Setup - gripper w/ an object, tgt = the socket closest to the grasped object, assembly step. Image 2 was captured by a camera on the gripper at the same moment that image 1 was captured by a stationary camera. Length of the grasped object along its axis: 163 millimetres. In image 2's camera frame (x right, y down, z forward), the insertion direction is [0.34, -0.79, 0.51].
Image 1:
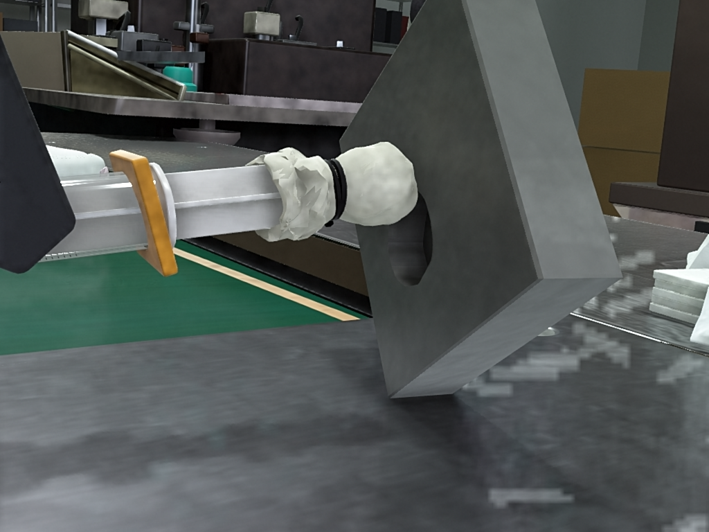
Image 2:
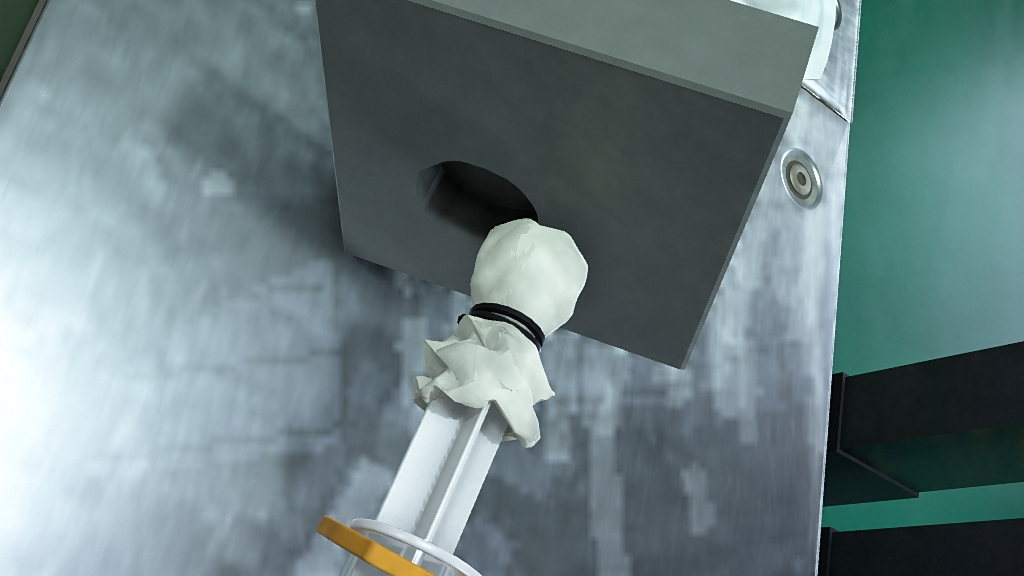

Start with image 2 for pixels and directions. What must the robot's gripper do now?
Swing the object's tail end 7° closer to the camera, pivoting on its leading end. Move the object 14.0 mm left and 9.5 mm farther from the camera. Then push it straight in.
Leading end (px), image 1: [409, 182]
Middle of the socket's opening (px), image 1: [409, 238]
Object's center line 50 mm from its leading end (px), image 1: [201, 204]
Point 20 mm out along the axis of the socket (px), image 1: [334, 237]
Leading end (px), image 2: [549, 236]
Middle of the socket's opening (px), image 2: [477, 208]
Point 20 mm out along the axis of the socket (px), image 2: [436, 292]
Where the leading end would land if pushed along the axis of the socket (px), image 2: [558, 213]
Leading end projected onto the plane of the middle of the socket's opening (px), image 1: [429, 183]

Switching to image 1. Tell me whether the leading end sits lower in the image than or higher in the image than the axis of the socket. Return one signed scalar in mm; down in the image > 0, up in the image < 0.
-13.4

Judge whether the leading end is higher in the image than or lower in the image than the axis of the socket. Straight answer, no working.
Higher
